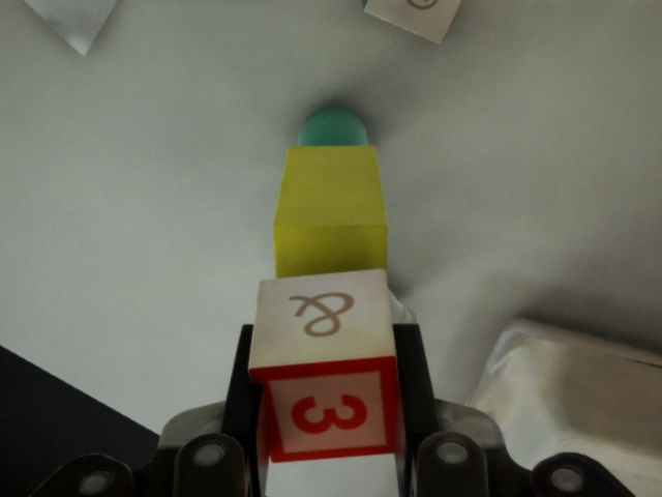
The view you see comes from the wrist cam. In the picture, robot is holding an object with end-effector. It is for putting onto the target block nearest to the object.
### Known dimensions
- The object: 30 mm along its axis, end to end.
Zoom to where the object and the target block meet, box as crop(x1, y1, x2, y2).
crop(160, 167, 490, 497)
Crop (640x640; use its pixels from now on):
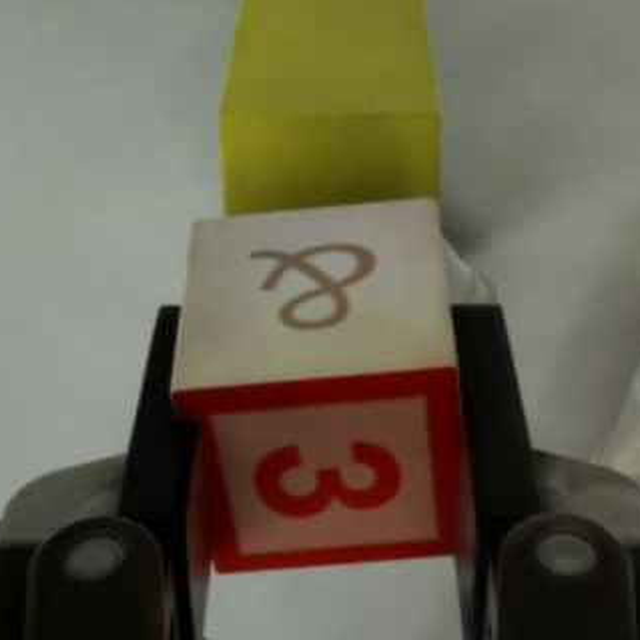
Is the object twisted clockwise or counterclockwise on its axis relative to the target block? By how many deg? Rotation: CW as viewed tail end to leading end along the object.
5 deg counterclockwise
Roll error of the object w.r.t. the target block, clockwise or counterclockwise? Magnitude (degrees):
5 deg counterclockwise
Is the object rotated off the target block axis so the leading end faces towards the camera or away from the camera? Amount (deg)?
7 deg towards
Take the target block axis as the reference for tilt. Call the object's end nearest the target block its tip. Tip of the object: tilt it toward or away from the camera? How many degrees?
Away, 7°
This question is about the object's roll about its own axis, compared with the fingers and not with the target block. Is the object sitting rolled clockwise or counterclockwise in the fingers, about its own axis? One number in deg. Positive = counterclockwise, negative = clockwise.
6
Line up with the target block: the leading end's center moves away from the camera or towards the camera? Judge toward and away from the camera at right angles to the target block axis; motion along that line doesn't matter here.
Towards
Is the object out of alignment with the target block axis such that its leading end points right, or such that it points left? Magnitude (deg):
1 deg left
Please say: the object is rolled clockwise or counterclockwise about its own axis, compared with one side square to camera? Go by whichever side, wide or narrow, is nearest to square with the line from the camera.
Counterclockwise
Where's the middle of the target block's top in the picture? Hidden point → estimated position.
[330, 211]
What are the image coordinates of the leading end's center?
[326, 299]
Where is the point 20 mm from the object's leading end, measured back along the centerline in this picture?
[327, 412]
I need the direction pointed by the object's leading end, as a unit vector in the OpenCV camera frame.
[-0.01, -0.57, 0.82]
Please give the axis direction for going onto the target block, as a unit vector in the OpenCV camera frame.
[0.01, -0.46, 0.89]
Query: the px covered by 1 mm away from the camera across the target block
6.6
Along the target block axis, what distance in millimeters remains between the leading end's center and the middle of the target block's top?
9.2 mm
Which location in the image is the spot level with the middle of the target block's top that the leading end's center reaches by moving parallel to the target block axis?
[326, 261]
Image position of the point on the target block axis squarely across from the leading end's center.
[330, 247]
